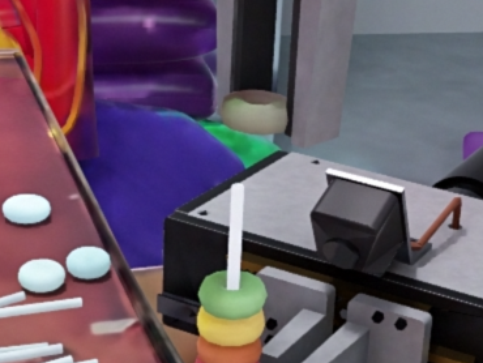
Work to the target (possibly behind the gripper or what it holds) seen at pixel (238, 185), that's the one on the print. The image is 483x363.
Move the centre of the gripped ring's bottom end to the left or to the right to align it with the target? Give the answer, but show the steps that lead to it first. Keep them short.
Leading end at (256, 126), target at (238, 185)
Gap along the axis ≈ 17.3 mm
Pushed straight on, it lands at (252, 190)
Its miss has a component of 14.3 px to the right
Scale that way ≈ 3.96 px/mm
Offset = 14.3 / 3.96 = 3.6 mm
Answer: left

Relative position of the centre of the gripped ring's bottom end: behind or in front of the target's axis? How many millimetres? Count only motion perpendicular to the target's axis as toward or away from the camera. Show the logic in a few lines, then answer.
Leading end at (256, 126), target at (238, 185)
Gap along the axis ≈ 17.3 mm
Pushed straight on, it lands at (252, 190)
Its miss has a component of 4.4 px toward the viewer
Scale that way ≈ 1.53 px/mm
Offset = 4.4 / 1.53 = 2.9 mm
Answer: 2.9 mm in front

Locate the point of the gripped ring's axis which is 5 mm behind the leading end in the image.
(257, 107)

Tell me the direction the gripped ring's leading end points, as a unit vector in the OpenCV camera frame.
[-0.11, 0.92, 0.38]

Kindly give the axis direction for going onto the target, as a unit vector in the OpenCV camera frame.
[-0.11, 0.92, 0.39]

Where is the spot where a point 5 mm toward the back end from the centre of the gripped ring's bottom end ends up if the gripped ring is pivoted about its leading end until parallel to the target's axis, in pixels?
(257, 107)
